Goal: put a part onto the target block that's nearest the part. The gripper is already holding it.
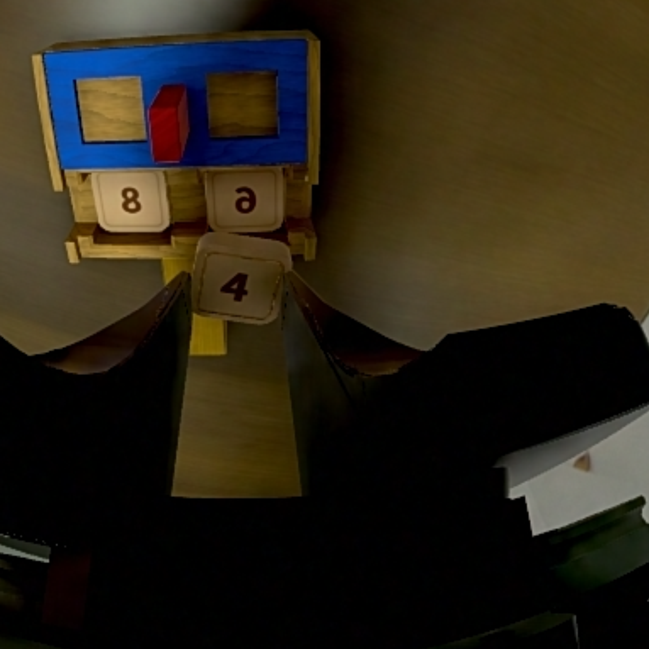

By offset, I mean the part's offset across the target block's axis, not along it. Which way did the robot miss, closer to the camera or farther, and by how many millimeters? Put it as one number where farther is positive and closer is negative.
+8.4 mm
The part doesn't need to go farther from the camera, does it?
No, it doesn't.
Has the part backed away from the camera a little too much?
Yes
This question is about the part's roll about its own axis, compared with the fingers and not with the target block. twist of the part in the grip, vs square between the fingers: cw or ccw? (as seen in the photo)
cw
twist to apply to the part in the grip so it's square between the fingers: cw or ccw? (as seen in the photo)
ccw
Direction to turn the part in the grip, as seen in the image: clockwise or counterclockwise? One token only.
counterclockwise
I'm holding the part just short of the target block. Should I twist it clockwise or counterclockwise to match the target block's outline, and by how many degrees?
Counterclockwise, 13 degrees.
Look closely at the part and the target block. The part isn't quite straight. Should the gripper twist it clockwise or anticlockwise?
anticlockwise
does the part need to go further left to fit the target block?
no
